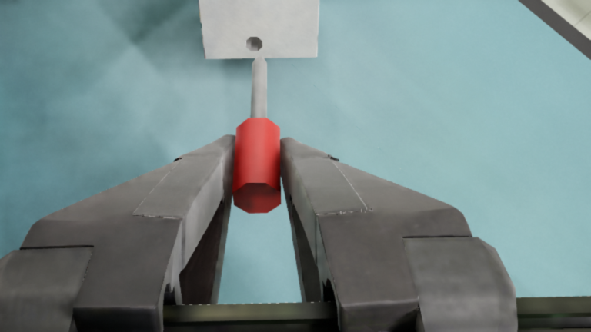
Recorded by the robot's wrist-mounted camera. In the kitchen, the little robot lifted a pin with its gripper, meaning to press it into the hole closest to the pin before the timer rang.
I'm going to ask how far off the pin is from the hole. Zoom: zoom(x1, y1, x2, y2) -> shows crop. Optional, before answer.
zoom(170, 0, 330, 160)
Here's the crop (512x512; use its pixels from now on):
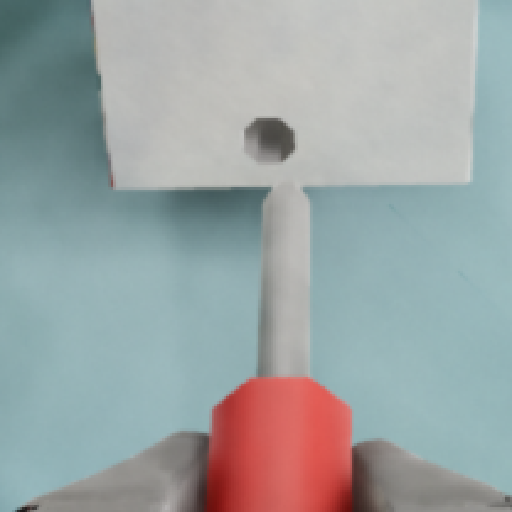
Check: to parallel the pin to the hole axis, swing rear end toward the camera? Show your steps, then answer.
If it were straight, the pin would be seen about 33° from end-on
It's seen about 36° from end-on
Its rear end leans 36 - 33 = 3° away from the camera, so its leading end points toward the camera
Answer: Yes
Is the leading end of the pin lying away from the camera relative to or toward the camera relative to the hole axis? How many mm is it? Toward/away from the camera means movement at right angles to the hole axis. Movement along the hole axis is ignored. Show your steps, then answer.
Leading end at [287, 187], hole at [268, 141]
Gap along the axis ≈ 21.9 mm
Pushed straight in, it lands at [287, 84]
Its miss has a component of 57.5 px toward the camera
Scale that way ≈ 7.36 px/mm
Offset = 57.5 / 7.36 = 7.8 mm
Answer: 7.8 mm toward
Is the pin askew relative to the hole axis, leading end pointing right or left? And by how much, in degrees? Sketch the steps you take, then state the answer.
Leading end at [287, 187]
30 mm back along its center line: [283, 370]
If it were straight, that would be at [287, 359]
The difference has a component of 3.3 px left
At about 10.26 px/mm, that's 3.3 / 10.26 = 0.3 mm
Its rear end leans asin(0.3 / 30) = 1° that way, so its leading end points right
Answer: 1 degree right
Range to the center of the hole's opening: 22.1 cm
